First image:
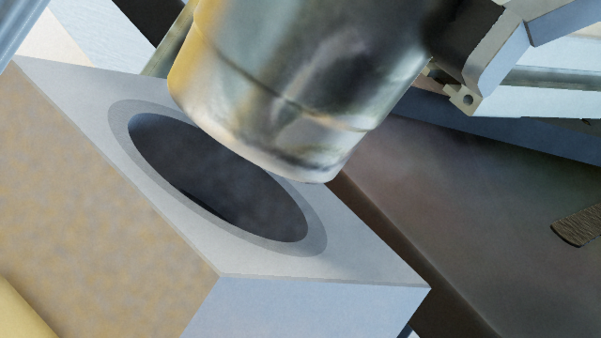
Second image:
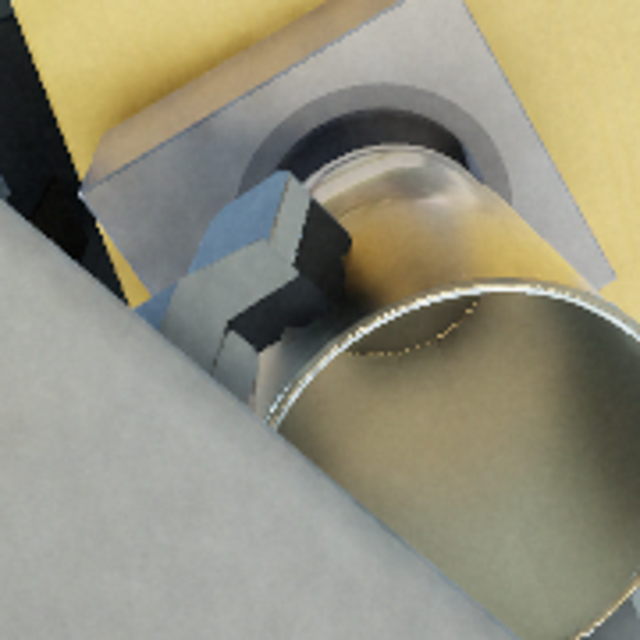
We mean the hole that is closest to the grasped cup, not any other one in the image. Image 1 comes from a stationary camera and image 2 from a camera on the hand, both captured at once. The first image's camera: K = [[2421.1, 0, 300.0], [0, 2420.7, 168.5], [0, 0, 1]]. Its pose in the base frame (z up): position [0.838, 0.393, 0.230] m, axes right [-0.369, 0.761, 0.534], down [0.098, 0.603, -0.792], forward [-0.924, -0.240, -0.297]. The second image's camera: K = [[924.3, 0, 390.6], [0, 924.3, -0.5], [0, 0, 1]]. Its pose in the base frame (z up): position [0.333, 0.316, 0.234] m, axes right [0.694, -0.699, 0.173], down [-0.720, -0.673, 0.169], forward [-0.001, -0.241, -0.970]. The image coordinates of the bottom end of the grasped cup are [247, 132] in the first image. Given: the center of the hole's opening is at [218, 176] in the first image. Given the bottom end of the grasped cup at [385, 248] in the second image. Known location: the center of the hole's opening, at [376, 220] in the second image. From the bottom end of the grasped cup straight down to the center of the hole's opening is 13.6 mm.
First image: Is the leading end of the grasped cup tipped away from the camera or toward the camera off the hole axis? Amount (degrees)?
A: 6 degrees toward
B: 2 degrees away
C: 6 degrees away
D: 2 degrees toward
D
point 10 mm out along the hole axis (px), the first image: [240, 144]
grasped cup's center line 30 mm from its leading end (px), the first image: [310, 30]
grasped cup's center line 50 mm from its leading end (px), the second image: [441, 397]
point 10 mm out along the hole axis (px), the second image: [383, 238]
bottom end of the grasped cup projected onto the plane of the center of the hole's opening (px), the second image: [375, 222]
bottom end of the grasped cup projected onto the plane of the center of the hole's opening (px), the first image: [218, 175]
